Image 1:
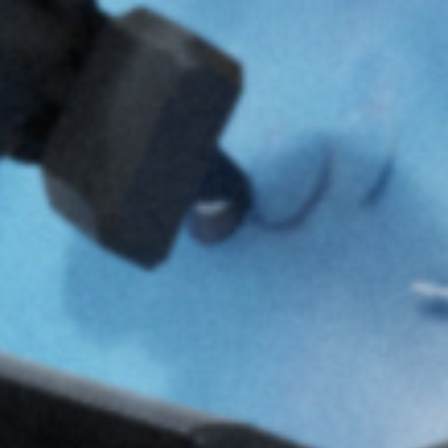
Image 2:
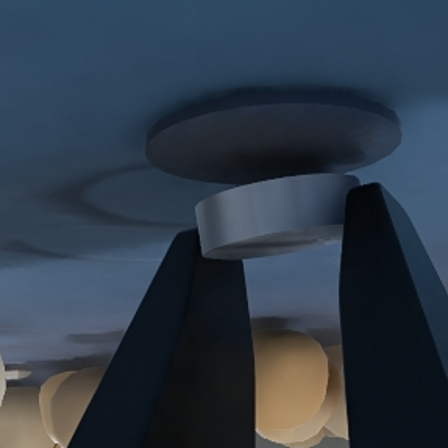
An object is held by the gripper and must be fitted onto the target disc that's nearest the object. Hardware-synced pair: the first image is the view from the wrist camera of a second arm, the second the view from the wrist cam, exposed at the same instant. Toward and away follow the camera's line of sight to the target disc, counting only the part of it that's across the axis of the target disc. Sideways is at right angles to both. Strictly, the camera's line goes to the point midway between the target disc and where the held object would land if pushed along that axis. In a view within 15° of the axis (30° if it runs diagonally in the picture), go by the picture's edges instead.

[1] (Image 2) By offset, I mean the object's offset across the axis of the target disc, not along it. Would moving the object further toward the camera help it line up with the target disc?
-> Yes
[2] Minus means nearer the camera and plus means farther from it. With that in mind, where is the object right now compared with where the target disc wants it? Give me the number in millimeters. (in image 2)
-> +5 mm
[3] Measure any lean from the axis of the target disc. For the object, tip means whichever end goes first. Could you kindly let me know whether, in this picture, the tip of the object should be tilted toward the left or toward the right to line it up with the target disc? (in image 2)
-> The tip should be tilted toward the right.
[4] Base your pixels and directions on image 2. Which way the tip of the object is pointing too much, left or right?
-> It points too much to the left.
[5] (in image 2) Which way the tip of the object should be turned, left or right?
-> It should be turned to the right.
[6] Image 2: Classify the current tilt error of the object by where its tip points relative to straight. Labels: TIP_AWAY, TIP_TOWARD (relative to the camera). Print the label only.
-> TIP_TOWARD
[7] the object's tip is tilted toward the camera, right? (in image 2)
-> yes
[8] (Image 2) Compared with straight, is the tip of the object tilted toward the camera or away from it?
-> The tip is tilted 5° toward the camera.
